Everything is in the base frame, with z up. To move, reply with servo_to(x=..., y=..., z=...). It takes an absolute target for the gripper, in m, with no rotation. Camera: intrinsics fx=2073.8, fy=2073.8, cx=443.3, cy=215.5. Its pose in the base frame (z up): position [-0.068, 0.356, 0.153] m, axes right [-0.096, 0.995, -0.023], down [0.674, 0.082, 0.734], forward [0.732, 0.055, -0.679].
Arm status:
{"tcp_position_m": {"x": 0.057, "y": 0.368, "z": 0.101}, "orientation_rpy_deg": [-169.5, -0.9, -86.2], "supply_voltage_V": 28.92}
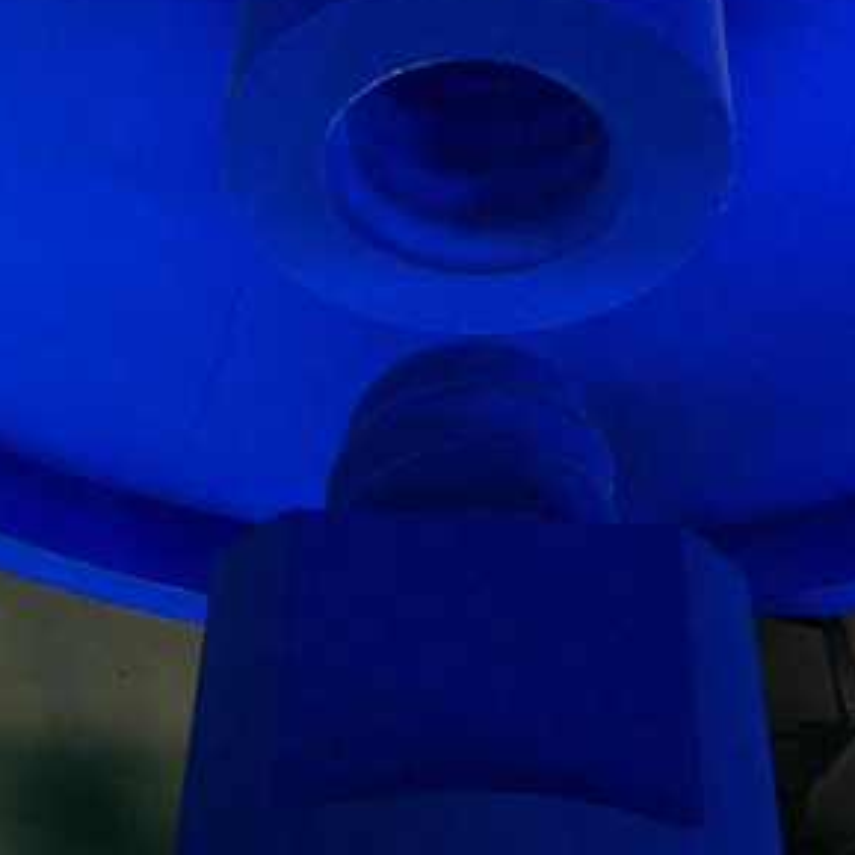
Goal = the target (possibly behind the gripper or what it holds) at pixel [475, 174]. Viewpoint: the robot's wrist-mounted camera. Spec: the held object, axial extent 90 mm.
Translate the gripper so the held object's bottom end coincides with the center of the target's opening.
servo_to(x=0.052, y=0.367, z=0.080)

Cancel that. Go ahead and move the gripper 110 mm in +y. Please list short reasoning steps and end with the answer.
Now at {"x": 0.057, "y": 0.368, "z": 0.101}
Move by {"x": 0.000, "y": 0.110, "z": 0.000}
x: 0.057 + 0.000 = 0.057
y: 0.368 + 0.110 = 0.478
z: 0.101 + 0.000 = 0.101
Answer: servo_to(x=0.057, y=0.478, z=0.101)
